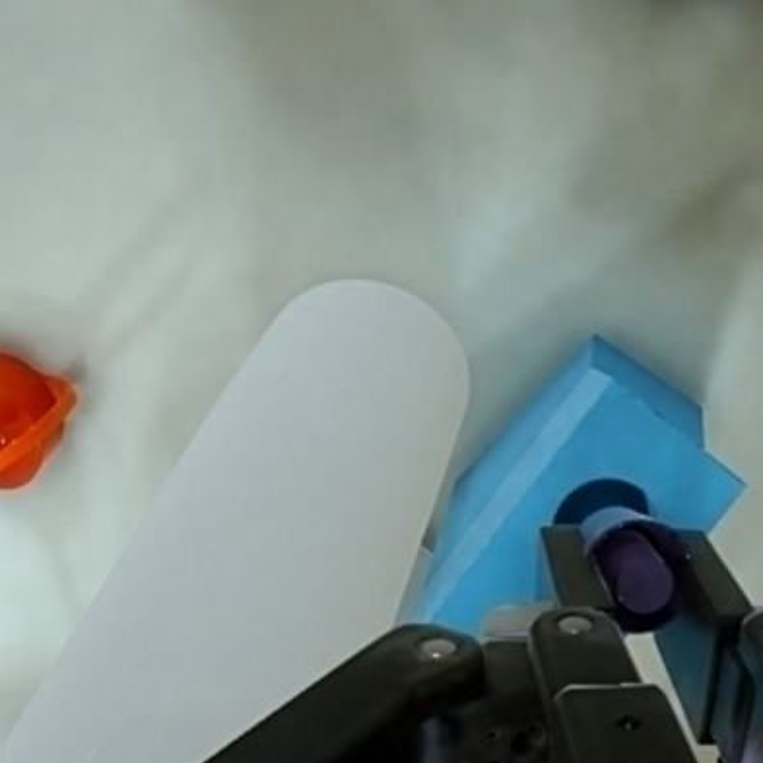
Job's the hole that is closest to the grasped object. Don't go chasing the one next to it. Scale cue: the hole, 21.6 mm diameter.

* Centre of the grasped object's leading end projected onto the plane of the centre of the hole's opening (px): [606, 534]
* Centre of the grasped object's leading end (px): [614, 548]
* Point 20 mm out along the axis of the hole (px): [621, 558]

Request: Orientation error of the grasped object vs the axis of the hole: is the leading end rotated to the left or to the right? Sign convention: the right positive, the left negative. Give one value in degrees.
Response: -3

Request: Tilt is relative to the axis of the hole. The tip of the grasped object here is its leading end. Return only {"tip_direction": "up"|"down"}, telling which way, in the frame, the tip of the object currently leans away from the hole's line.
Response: {"tip_direction": "down"}

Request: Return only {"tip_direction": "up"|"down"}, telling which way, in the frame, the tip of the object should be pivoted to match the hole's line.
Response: {"tip_direction": "up"}
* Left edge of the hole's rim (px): [551, 532]

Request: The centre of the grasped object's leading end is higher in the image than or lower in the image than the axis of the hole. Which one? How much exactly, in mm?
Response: 0 mm
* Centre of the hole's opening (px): [607, 533]

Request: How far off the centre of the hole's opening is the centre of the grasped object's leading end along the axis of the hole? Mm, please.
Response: Hard to tell from nearly end-on: probably 0 to 16 mm. A look from the side would help.
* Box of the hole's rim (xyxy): [551, 478, 662, 587]
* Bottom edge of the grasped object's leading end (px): [612, 590]
